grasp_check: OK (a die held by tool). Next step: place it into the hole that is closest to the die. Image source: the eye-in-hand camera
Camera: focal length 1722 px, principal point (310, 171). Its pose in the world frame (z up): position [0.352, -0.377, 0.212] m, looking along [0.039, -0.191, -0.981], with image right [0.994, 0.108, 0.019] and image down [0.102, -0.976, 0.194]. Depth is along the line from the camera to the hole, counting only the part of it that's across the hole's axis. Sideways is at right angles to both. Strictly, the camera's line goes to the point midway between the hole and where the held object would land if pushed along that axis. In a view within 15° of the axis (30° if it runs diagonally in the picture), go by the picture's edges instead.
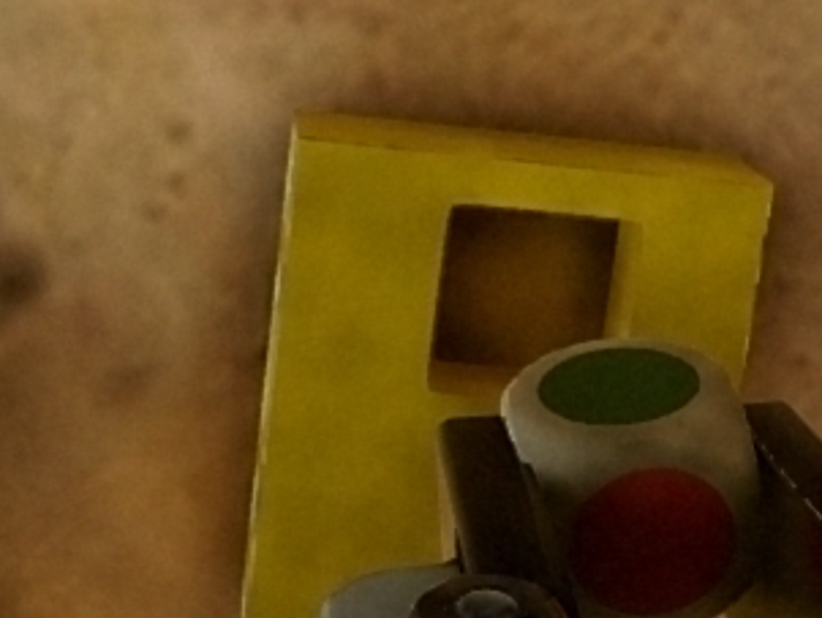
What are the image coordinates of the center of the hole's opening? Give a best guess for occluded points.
(534, 307)
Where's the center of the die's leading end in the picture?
(604, 430)
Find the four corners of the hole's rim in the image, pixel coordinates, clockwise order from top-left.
(448, 201), (646, 221), (617, 411), (424, 392)
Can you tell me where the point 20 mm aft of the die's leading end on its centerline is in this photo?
(648, 535)
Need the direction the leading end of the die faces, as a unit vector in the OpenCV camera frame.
[-0.03, -0.33, 0.94]
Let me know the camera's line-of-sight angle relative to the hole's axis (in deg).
18°
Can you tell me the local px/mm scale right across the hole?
8.9
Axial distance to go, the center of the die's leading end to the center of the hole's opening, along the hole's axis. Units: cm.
2.26 cm
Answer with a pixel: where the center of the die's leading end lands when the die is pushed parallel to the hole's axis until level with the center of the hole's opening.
(567, 361)
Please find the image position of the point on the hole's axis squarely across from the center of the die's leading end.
(567, 369)
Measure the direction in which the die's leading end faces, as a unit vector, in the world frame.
[-0.03, 0.13, -0.99]
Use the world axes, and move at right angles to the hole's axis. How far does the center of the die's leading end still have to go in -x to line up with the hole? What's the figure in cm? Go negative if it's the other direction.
0.46
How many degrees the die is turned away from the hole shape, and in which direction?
15° counterclockwise
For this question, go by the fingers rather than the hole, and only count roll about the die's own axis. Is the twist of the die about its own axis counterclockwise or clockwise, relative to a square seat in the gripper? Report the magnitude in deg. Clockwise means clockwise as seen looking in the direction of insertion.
Counterclockwise, 6°
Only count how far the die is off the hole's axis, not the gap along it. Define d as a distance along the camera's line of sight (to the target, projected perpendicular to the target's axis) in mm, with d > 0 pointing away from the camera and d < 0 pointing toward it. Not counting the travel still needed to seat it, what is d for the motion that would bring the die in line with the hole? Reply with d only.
-7.5
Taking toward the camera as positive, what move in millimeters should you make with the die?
7.5 mm
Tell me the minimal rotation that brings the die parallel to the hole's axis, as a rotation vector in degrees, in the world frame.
[-8, -2, 0]
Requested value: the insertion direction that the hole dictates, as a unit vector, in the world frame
[0.00, 0.00, -1.00]
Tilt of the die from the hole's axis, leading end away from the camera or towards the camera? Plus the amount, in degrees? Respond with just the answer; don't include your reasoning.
Towards, 7°
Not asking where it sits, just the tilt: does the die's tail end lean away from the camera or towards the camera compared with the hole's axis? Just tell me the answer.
Away
